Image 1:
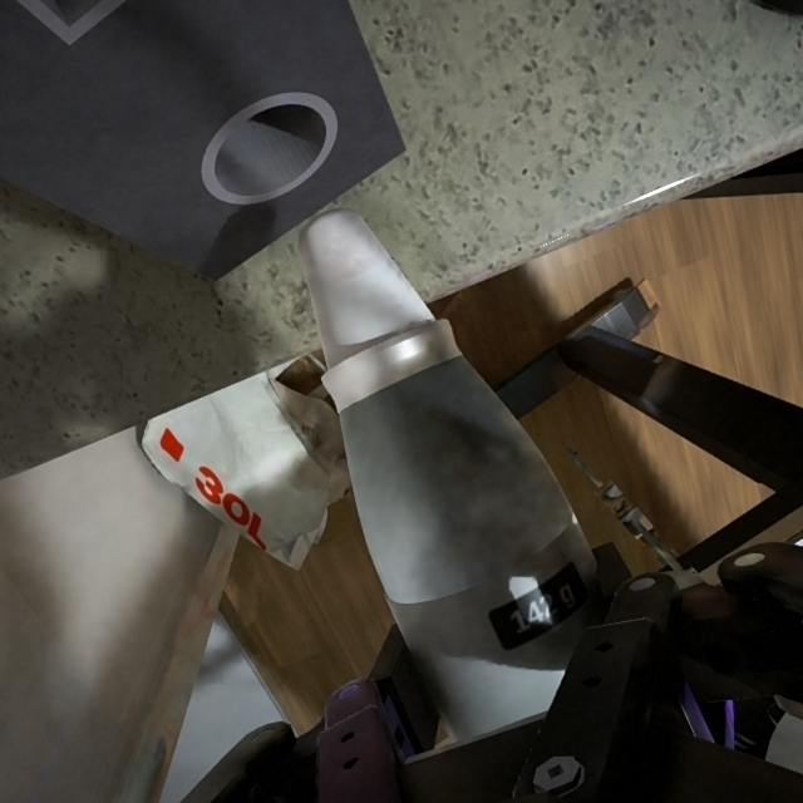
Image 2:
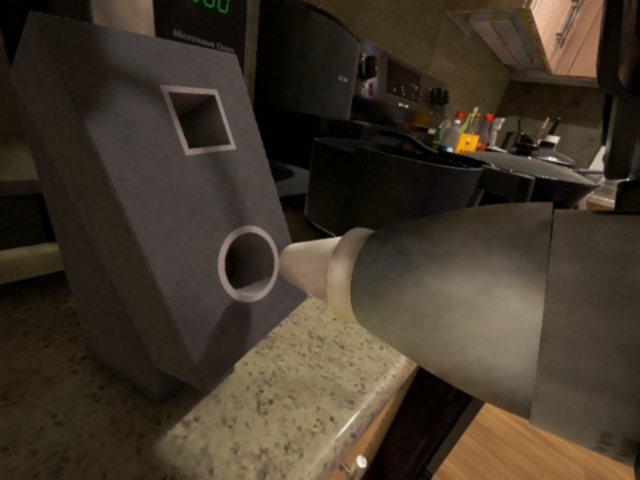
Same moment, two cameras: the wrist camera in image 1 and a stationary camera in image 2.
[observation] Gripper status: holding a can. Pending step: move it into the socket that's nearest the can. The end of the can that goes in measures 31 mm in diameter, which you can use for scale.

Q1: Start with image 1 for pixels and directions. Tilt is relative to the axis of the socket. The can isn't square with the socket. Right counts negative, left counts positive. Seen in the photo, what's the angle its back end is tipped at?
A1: 6°
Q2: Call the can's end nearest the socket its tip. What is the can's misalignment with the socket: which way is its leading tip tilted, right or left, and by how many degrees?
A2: Right, 6 degrees
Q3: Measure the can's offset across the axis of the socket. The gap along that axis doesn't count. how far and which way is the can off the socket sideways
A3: 2.9 mm right
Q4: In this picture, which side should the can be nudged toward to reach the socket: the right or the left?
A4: It should be nudged toward the left.
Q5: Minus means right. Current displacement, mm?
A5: -2.9 mm
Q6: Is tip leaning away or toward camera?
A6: toward
